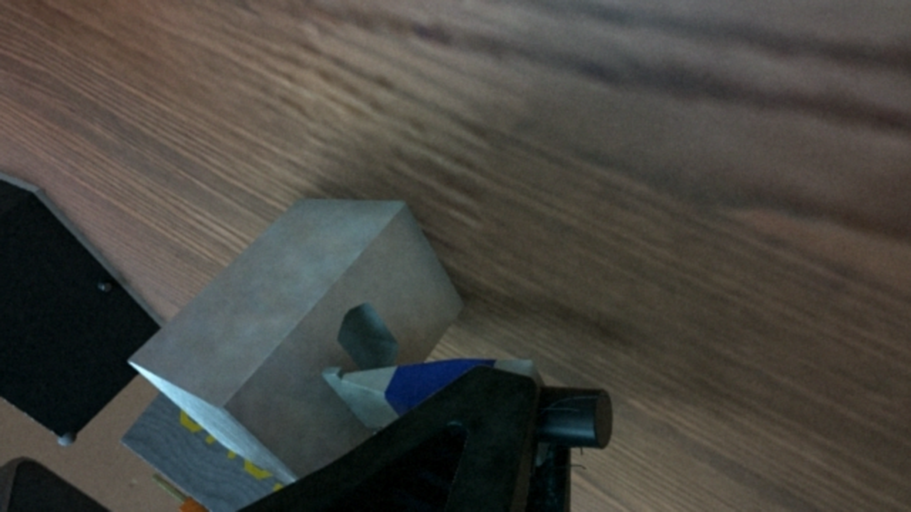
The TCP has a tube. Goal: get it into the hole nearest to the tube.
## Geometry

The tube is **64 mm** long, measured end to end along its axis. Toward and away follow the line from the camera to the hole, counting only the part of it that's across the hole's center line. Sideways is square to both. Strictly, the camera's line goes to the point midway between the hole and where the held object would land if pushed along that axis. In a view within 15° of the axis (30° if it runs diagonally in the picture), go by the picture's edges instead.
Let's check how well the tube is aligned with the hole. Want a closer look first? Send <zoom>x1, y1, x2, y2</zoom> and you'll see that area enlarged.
<zoom>190, 22, 680, 512</zoom>
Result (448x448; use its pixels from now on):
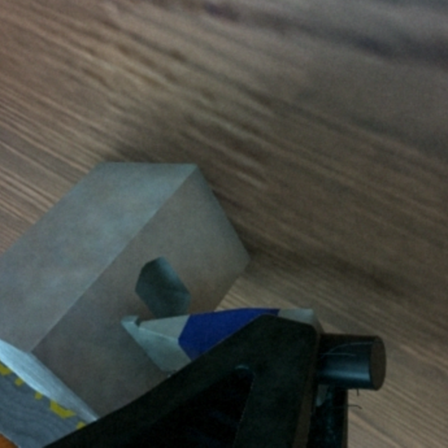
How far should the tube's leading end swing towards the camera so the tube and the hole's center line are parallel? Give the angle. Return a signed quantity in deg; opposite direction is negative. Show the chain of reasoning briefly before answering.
If it were straight, the tube would be seen about 42° from end-on
It's seen about 48° from end-on
Its back end leans 48 - 42 = 6° further from the camera, so its leading end points nearer to the camera
Answer: -6
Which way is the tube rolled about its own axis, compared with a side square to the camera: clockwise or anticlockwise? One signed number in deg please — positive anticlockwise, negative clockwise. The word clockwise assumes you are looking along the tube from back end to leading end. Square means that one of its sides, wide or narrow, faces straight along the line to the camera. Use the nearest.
-32
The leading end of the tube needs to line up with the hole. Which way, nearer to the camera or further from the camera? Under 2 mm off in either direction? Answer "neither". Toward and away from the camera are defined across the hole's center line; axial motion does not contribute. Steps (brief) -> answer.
Leading end at (143, 344), hole at (164, 293)
Gap along the axis ≈ 2.3 mm
Pushed straight in, it lands at (138, 342)
Its miss has a component of 8.7 px nearer to the camera
Scale that way ≈ 2.71 px/mm
Offset = 8.7 / 2.71 = 3.2 mm
Answer: further
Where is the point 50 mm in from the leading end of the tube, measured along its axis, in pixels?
(315, 357)
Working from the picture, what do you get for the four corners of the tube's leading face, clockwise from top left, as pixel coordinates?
(124, 314), (165, 363), (161, 371), (119, 322)
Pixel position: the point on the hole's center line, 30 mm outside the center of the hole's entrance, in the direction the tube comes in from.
(245, 315)
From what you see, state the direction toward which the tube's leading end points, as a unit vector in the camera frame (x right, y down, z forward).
[-0.85, 0.07, 0.53]
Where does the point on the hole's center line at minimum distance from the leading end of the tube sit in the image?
(170, 294)
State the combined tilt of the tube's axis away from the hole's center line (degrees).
13 deg
